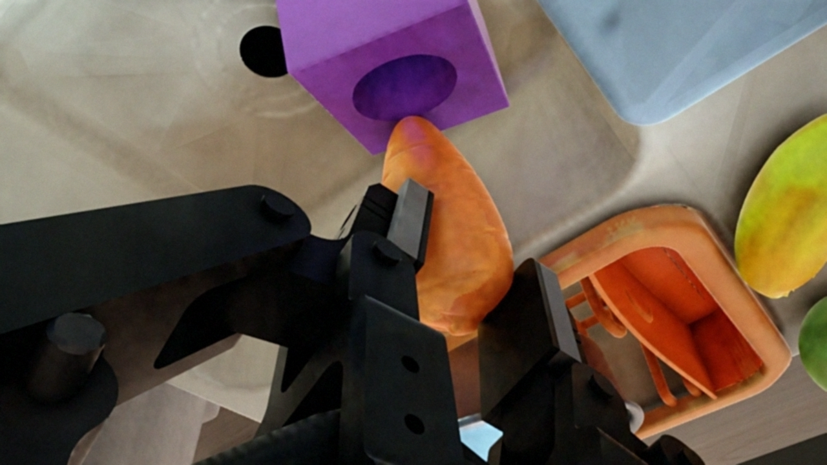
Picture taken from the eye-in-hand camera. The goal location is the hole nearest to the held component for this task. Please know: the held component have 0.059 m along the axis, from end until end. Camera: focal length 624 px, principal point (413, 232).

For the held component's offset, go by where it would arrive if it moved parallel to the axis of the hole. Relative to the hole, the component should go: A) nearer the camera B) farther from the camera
A
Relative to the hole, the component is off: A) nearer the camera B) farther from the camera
B
